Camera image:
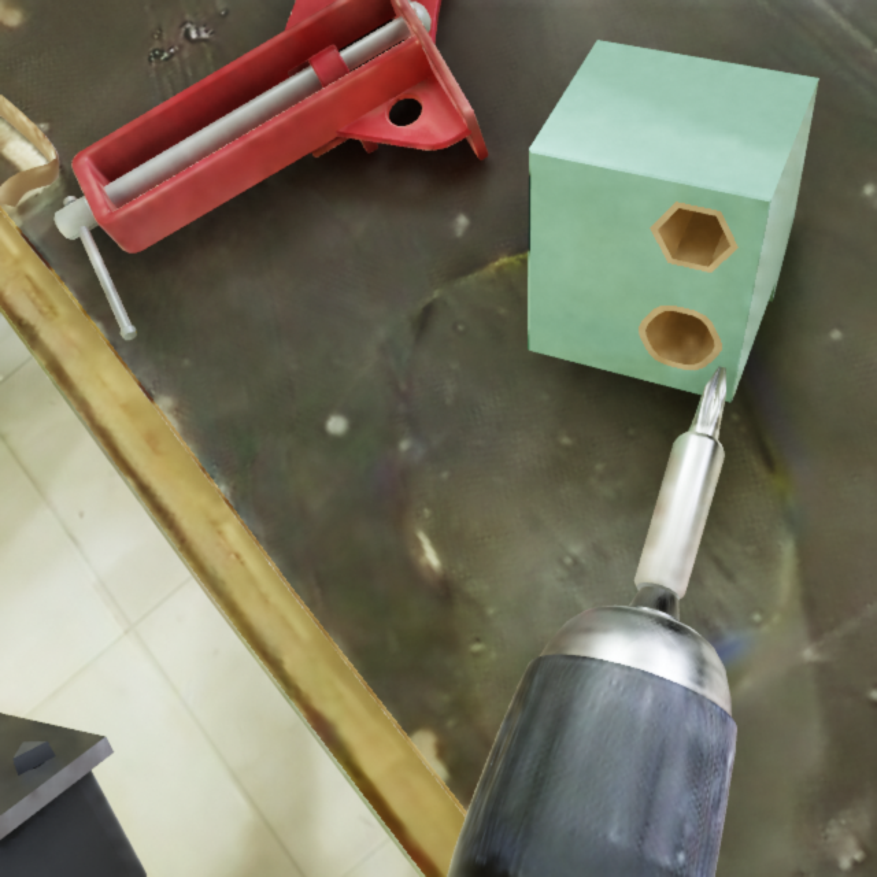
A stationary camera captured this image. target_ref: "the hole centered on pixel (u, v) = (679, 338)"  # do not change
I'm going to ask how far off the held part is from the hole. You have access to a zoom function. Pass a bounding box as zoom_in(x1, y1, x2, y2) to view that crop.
zoom_in(580, 230, 840, 490)
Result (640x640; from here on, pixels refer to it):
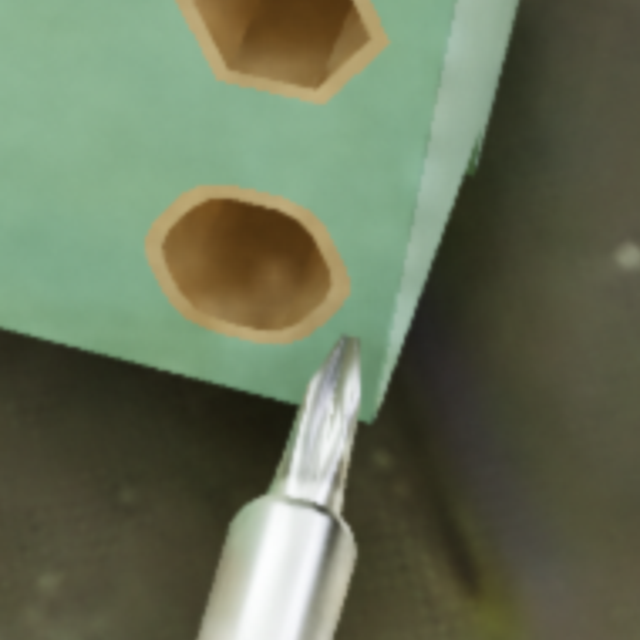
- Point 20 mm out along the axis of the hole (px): (175, 434)

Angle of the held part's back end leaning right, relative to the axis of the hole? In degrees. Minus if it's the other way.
5
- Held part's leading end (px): (351, 335)
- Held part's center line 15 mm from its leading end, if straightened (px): (302, 464)
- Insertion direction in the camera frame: [0.39, -0.70, 0.59]
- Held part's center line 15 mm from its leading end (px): (307, 492)
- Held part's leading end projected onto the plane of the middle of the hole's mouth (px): (359, 314)
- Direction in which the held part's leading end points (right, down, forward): [0.33, -0.85, 0.42]
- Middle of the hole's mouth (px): (246, 265)

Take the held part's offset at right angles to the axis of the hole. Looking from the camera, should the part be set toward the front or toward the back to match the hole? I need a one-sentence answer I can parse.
It should be set toward the front.
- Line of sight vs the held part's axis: 58°

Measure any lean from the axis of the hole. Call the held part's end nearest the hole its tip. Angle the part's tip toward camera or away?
away

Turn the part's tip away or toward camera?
away
